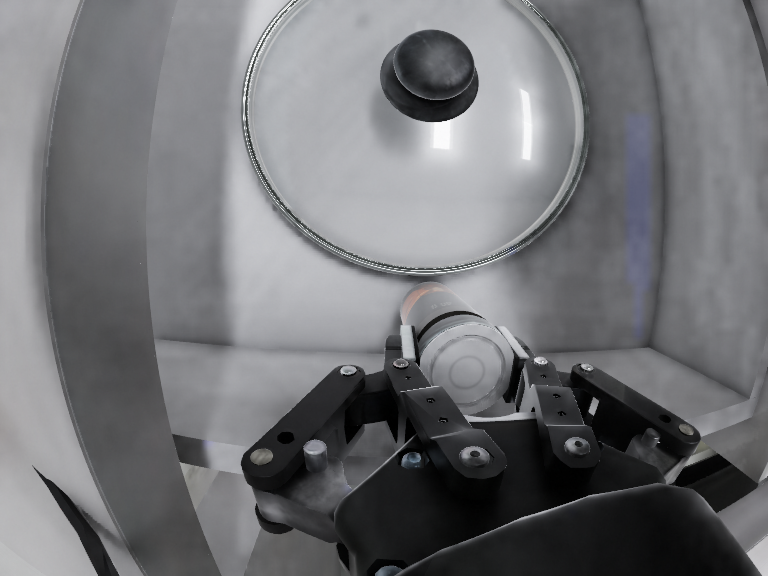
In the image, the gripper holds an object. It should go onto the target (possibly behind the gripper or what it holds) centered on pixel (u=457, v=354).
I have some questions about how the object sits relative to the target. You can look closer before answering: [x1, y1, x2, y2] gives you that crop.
[370, 260, 550, 440]
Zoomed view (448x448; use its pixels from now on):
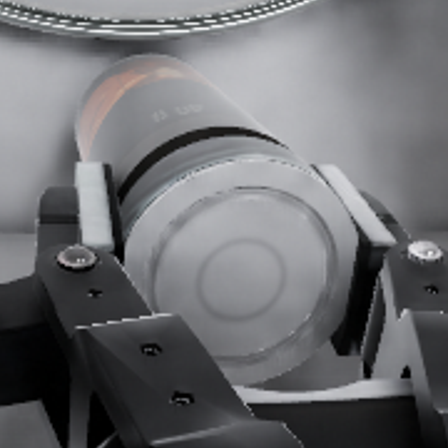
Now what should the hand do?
Swing the object's rear end 3 degrees up in the image, pivoting on its leading end. Then push it straight on.
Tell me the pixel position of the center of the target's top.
(217, 235)
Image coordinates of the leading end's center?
(225, 248)
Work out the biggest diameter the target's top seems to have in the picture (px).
223 px
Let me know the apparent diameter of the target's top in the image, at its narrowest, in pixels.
200 px
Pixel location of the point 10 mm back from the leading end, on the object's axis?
(237, 273)
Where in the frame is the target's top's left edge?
(105, 237)
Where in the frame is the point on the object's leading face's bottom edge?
(216, 349)
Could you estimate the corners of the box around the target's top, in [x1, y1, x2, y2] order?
[107, 125, 322, 335]
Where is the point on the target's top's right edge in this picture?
(323, 230)
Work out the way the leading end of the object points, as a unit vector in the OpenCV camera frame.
[-0.01, -0.22, 0.98]
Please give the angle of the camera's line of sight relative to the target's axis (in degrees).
24 degrees
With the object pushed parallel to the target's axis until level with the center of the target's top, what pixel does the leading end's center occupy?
(216, 233)
